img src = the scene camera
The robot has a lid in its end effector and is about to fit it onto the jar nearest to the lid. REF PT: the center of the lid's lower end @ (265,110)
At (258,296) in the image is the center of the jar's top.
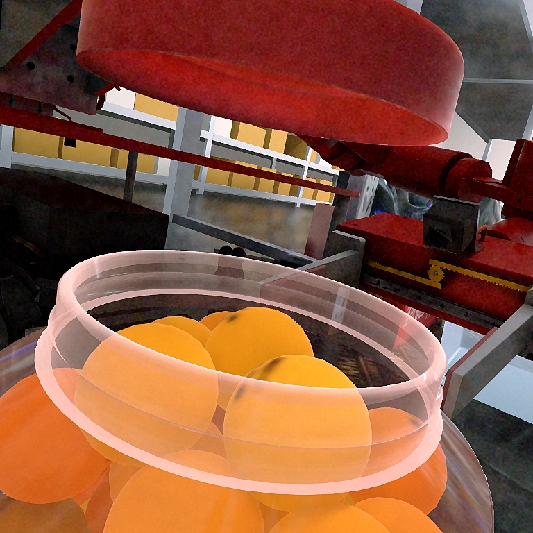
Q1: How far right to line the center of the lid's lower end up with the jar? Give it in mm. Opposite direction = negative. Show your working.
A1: Leading end at (265,110), jar at (258,296)
Gap along the axis ≈ 62.8 mm
Pushed straight on, it lands at (234,273)
Its miss has a component of 28.6 px left
Scale that way ≈ 2.72 px/mm
Offset = 28.6 / 2.72 = 10.5 mm
So: 10.5
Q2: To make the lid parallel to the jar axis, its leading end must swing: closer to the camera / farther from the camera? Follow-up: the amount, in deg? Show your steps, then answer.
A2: If it were straight, the lid would be seen about 98° from end-on
It's seen about 98° from end-on
Its top leans 98 - 98 = 0°
So: 0°
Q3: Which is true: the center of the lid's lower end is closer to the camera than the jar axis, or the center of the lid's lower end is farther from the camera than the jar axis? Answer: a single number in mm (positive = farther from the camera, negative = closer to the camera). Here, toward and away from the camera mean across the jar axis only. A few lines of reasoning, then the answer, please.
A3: Leading end at (265,110), jar at (258,296)
Gap along the axis ≈ 62.8 mm
Pushed straight on, it lands at (234,273)
Its miss has a component of 17.3 px farther from the camera
Scale that way ≈ 0.71 px/mm
Offset = 17.3 / 0.71 = 24.4 mm
So: 24.4
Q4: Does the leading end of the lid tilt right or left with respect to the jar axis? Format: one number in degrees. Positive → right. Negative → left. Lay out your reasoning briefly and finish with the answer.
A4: Leading end at (265,110)
20 mm back along its center line: (276,51)
If it were straight, that would be at (277,51)
The difference has a component of 0.6 px left
At about 2.83 px/mm, that's 0.6 / 2.83 = 0.2 mm
Its top leans asin(0.2 / 20) = 1° that way, so its leading end points right
So: 1
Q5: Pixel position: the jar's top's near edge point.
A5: (252,387)
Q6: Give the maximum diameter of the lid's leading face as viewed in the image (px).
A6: 378 px
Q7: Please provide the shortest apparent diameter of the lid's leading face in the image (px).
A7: 59 px
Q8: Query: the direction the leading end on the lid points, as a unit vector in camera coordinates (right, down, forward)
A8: [-0.19, 0.96, 0.22]
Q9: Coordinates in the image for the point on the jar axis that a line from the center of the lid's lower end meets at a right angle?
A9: (299,104)
